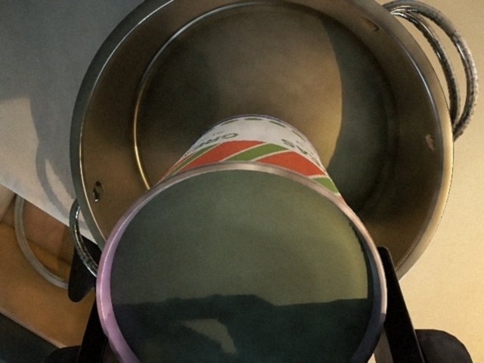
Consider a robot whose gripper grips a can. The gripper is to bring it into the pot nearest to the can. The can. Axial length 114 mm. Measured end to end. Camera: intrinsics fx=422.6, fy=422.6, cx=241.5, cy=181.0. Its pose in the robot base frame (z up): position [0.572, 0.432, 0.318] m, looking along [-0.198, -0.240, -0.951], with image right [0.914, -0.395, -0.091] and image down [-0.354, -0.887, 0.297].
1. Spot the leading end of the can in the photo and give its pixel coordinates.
[251, 187]
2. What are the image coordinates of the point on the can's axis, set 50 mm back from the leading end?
[248, 220]
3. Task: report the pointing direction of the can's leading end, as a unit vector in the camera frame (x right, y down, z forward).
[0.05, -0.25, 0.97]
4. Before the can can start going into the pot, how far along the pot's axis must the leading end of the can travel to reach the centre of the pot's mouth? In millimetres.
24.3 mm
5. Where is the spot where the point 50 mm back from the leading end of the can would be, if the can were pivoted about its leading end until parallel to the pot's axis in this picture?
[243, 225]
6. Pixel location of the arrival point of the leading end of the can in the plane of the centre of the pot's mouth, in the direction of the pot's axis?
[254, 173]
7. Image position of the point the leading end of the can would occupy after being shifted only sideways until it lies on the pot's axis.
[251, 188]
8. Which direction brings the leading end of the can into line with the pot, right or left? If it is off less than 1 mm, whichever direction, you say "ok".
ok
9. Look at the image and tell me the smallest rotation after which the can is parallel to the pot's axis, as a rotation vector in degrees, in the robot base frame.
[2, -3, 0]
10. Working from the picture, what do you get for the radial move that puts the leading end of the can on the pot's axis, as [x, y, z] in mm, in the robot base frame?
[-0.1, -0.6, 0.0]
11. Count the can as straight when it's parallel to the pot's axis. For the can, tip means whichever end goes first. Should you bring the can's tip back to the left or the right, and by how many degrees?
The right, 1.7°
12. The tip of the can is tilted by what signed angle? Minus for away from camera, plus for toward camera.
-3.0°
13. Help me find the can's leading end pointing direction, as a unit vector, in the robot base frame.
[-0.05, -0.03, -1.00]
